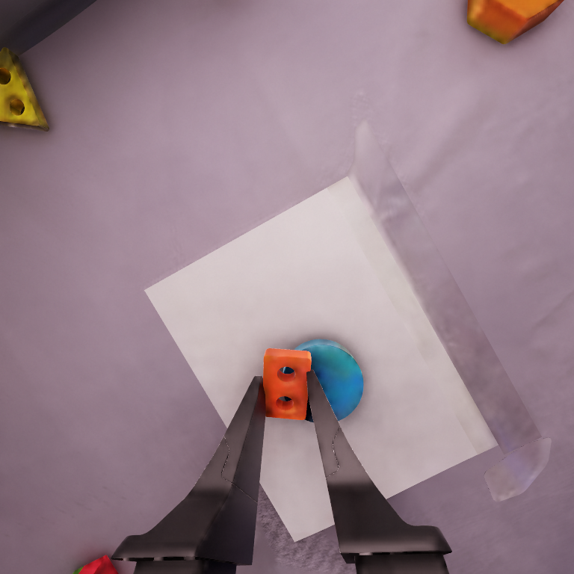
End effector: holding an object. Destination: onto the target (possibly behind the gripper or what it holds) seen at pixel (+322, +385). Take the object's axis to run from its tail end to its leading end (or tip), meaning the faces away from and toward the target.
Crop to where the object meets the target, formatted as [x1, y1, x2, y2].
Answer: [110, 240, 400, 530]
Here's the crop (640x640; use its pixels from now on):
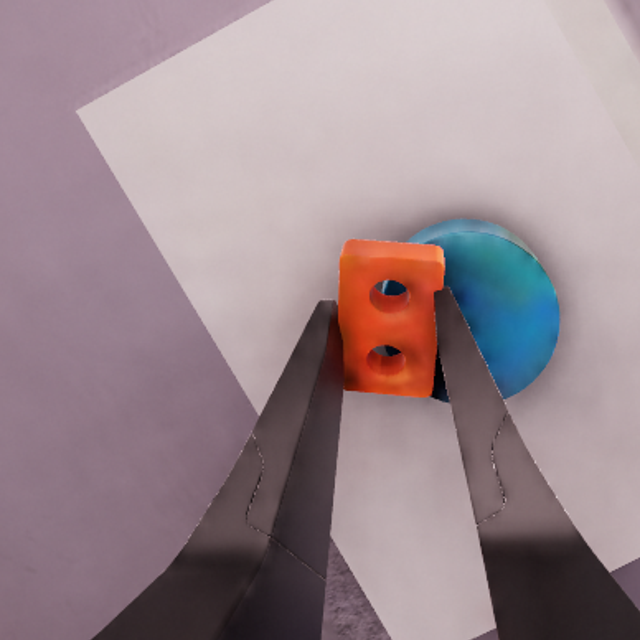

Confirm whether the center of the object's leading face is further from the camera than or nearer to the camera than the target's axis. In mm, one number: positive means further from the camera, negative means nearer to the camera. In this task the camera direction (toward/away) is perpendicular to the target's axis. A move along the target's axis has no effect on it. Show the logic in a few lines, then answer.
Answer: Leading end at (389, 310), target at (469, 321)
Gap along the axis ≈ 9.7 mm
Pushed straight on, it lands at (390, 295)
Its miss has a component of 30.1 px nearer to the camera
Scale that way ≈ 3.39 px/mm
Offset = 30.1 / 3.39 = 8.9 mm
So: -8.9

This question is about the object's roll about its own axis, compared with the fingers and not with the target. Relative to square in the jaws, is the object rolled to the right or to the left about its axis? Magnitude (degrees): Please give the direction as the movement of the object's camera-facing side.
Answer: Right, 13°

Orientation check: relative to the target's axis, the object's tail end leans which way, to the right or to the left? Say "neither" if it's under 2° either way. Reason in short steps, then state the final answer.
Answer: Leading end at (389, 310)
10 mm back along its center line: (386, 338)
If it were straight, that would be at (387, 329)
The difference has a component of 1.8 px to the left
At about 3.99 px/mm, that's 1.8 / 3.99 = 0.5 mm
Its tail end leans asin(0.5 / 10) = 3° that way, so its leading end points to the right
So: Left

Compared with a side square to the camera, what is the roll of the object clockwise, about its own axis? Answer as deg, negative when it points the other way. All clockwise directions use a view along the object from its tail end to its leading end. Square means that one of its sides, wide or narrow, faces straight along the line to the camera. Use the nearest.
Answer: -2

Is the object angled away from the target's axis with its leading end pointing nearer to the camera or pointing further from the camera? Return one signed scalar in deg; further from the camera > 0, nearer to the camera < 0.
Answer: -15

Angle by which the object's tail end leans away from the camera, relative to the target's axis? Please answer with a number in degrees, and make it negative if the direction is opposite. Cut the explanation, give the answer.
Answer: 15
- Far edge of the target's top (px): (475, 408)
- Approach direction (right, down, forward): [0.04, -0.07, 1.00]
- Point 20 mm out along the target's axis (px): (478, 359)
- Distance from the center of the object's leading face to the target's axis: 23.6 mm
